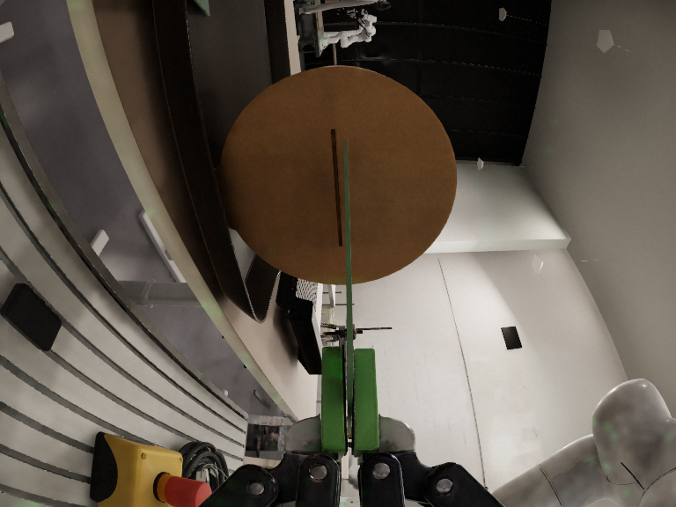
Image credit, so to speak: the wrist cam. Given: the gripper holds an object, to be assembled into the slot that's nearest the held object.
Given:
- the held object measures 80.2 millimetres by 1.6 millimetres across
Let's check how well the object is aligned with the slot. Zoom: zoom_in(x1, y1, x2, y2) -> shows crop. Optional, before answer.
zoom_in(160, 40, 560, 440)
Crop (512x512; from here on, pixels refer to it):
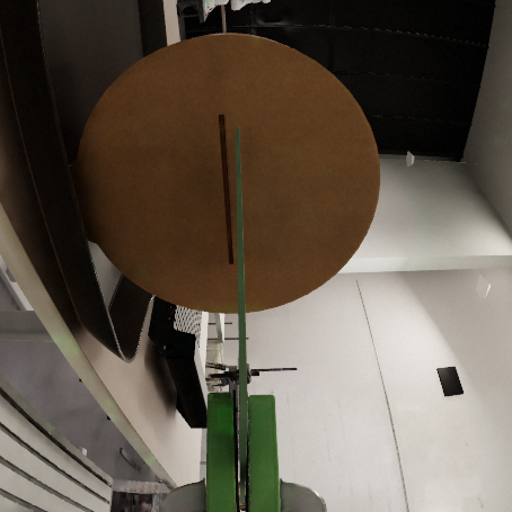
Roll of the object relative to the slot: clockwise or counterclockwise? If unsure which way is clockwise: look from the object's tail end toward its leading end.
Clockwise
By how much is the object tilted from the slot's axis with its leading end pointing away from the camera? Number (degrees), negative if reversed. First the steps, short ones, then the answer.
If it were straight, the object would be seen about 26° from end-on
It's seen about 36° from end-on
Its tail end leans 36 - 26 = 10° farther from the camera, so its leading end points closer to the camera
Answer: -10
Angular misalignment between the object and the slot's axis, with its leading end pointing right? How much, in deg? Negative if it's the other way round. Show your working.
Leading end at [238, 205]
50 mm back along its center line: [240, 286]
If it were straight, that would be at [237, 267]
The difference has a component of 3.6 px right
At about 2.76 px/mm, that's 3.6 / 2.76 = 1.3 mm
Its tail end leans asin(1.3 / 50) = 1° that way, so its leading end points left
Answer: -1
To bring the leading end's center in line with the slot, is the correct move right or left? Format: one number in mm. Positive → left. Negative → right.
5.8
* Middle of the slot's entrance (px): [226, 195]
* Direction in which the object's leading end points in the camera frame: [0.01, -0.72, 0.70]
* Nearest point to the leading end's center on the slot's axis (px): [226, 205]
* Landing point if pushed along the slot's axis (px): [238, 195]
